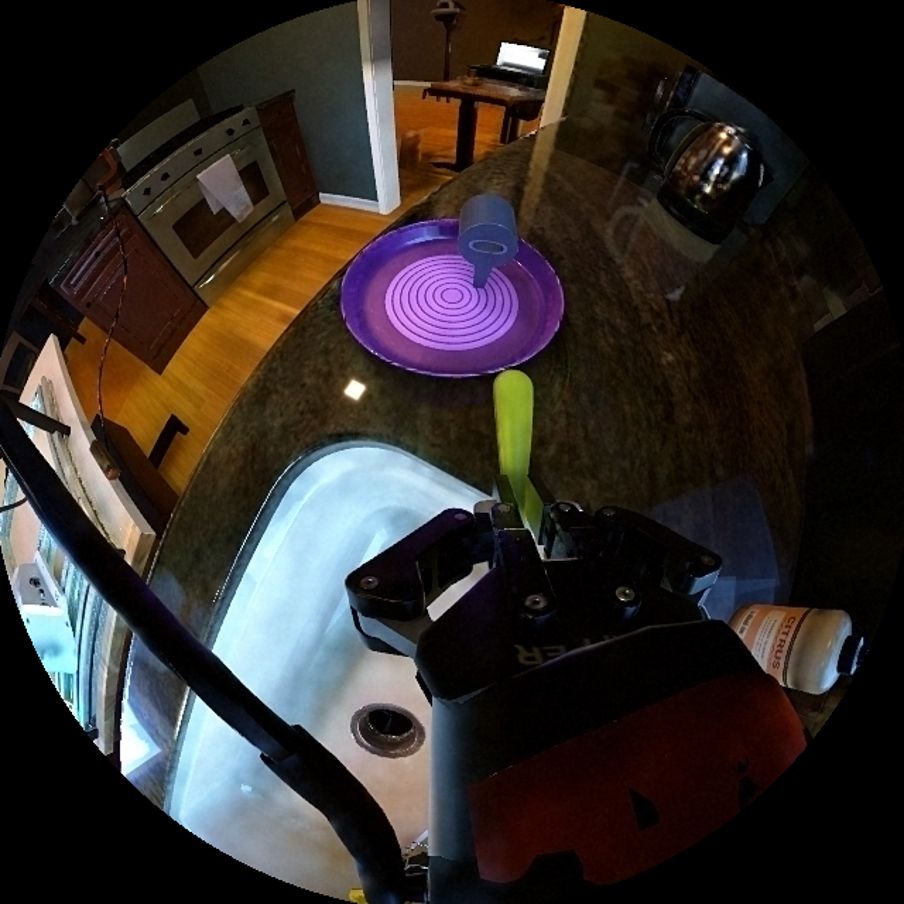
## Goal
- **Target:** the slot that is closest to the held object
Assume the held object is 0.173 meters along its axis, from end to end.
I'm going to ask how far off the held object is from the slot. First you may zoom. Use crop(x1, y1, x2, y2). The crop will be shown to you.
crop(360, 190, 700, 530)
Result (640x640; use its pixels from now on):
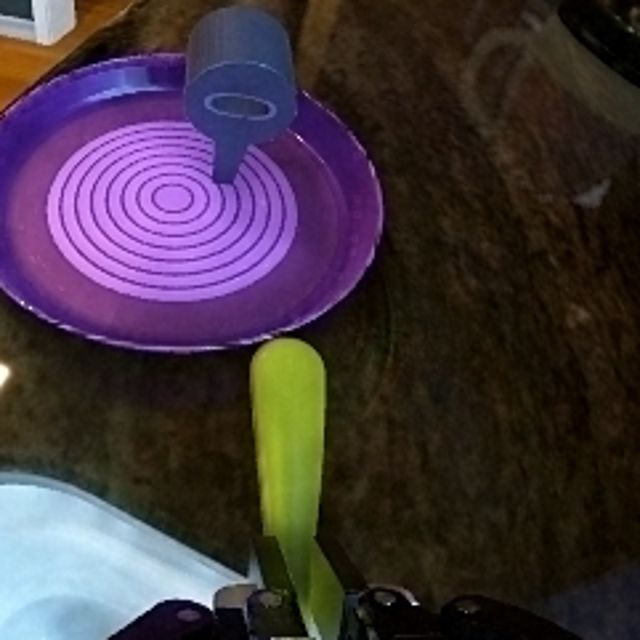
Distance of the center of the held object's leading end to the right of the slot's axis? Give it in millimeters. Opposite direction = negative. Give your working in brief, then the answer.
Leading end at [286, 338], slot at [240, 106]
Gap along the axis ≈ 113.1 mm
Pushed straight in, it lands at [274, 105]
Its miss has a component of 33.6 px right
Scale that way ≈ 2.47 px/mm
Offset = 33.6 / 2.47 = 13.6 mm
Final answer: 13.6
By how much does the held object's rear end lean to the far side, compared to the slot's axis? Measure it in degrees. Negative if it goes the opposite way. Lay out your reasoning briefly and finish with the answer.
If it were straight, the held object would be seen about 60° from end-on
It's seen about 74° from end-on
Its rear end leans 74 - 60 = 14° to the far side, so its leading end points to the near side
Final answer: 14
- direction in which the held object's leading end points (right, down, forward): [0.01, -1.00, 0.03]
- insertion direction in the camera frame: [0.06, -0.96, 0.26]
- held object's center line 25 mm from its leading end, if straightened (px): [288, 413]
